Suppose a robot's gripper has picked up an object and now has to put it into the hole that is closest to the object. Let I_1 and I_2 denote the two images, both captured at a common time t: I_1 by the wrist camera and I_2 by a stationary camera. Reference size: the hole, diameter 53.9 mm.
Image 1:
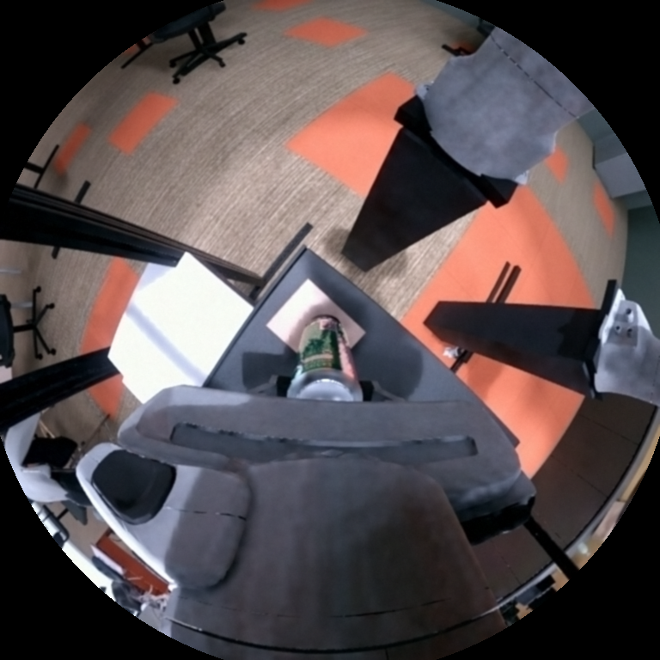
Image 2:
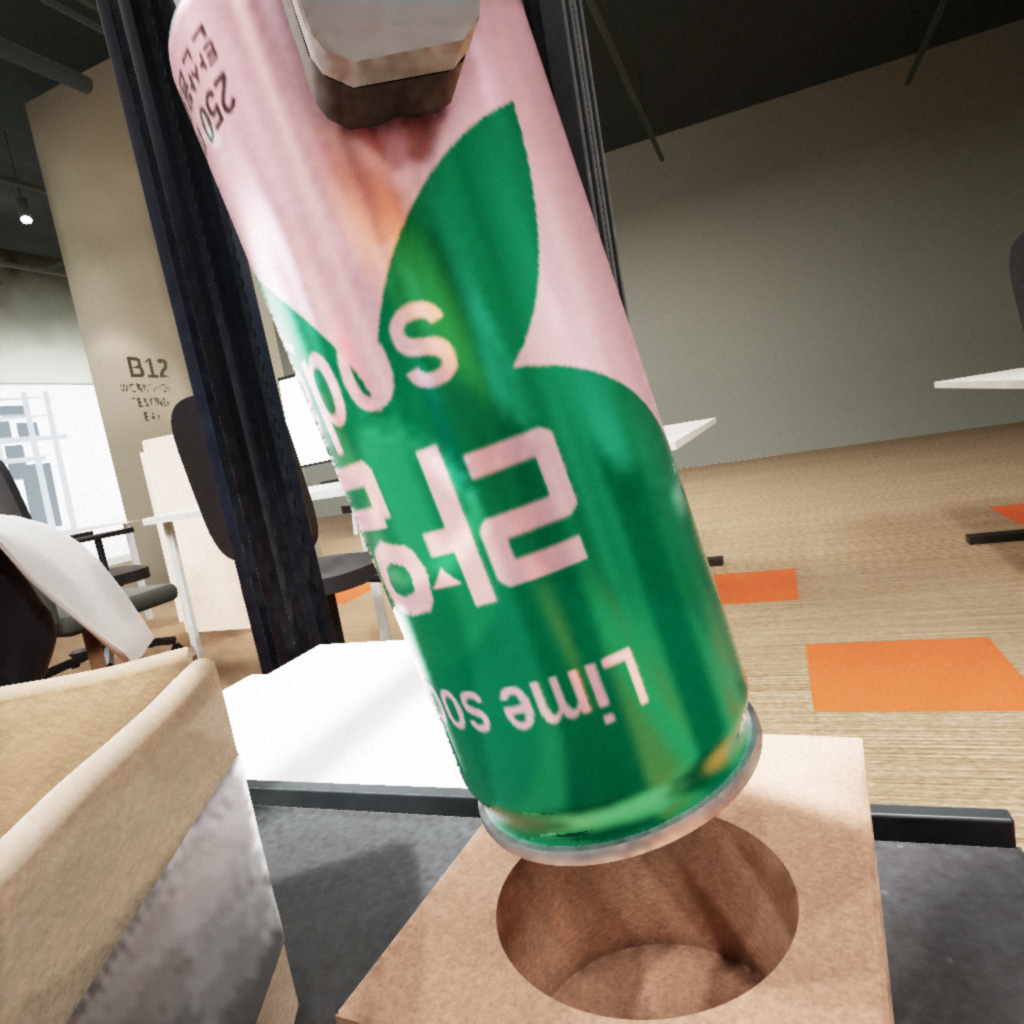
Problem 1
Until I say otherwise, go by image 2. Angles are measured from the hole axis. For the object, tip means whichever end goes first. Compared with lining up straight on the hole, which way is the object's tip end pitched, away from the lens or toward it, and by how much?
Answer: Away from the lens, 3°
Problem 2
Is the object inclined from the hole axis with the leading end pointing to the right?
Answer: yes
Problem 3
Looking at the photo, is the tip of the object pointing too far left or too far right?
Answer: It's pointing too far right.
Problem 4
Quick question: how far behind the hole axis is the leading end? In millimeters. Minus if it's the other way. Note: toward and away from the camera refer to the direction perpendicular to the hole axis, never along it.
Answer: +0.4
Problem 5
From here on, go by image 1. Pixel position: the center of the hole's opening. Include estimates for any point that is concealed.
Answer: (324,335)
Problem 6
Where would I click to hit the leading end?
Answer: (324,338)
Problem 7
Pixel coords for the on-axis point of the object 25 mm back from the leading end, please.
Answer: (324,346)
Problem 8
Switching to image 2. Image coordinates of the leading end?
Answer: (616,761)
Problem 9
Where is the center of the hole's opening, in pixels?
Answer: (640,891)
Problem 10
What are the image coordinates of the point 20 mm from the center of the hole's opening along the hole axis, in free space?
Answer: (624,790)
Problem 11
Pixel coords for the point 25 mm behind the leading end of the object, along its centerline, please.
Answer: (570,636)
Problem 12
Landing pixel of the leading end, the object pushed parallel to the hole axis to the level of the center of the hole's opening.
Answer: (637,890)
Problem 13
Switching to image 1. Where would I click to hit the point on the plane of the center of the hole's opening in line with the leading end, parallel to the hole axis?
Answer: (323,335)
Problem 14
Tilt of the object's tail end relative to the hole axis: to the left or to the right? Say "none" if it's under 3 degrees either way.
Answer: none
